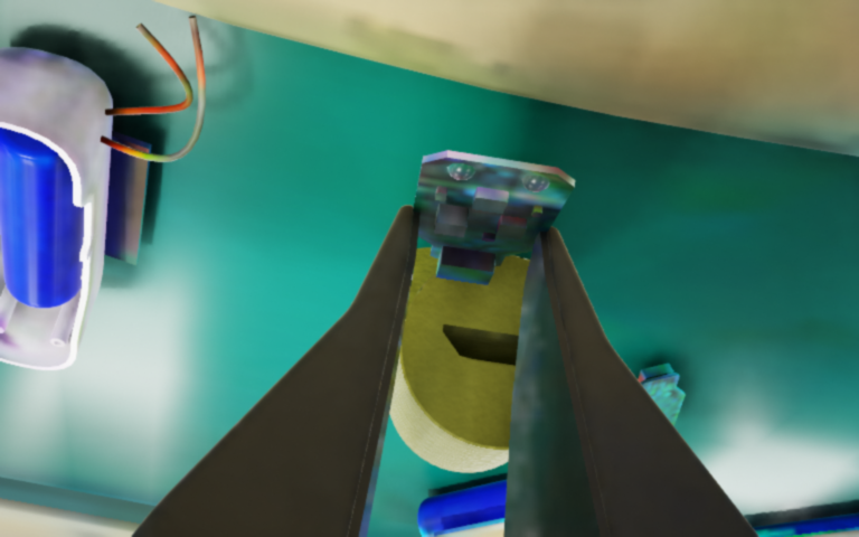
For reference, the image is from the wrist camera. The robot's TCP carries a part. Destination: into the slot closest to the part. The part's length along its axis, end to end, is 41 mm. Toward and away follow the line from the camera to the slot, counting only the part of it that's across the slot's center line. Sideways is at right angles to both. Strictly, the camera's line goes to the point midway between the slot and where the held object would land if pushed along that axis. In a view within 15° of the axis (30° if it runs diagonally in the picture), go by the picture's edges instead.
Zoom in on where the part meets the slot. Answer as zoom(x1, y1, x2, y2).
zoom(260, 130, 630, 500)
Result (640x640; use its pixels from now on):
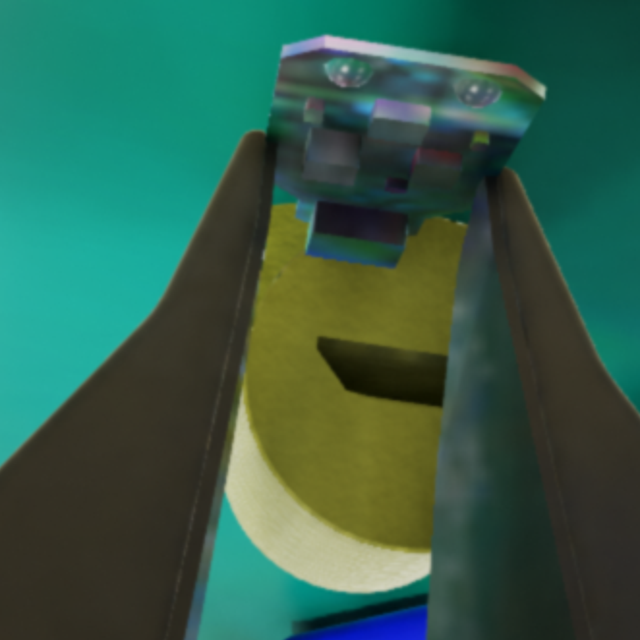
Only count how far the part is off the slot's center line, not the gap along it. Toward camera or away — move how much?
3 mm toward the camera.
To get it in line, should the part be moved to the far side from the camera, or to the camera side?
To the camera side, 3 mm.
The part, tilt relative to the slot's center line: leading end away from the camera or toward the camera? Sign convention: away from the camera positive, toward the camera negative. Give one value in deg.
0
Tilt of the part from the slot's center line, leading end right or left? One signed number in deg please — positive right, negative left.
1
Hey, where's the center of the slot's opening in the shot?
(415, 376)
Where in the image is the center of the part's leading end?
(352, 241)
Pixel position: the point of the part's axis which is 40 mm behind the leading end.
(416, 79)
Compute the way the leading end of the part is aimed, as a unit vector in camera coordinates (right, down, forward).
[-0.09, 0.31, 0.95]
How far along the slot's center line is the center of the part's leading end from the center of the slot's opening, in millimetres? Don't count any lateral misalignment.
19 mm
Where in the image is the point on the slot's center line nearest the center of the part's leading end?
(447, 334)
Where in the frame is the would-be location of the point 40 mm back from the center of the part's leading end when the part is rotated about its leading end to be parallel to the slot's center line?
(420, 86)
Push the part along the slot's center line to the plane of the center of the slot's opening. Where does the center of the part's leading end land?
(329, 292)
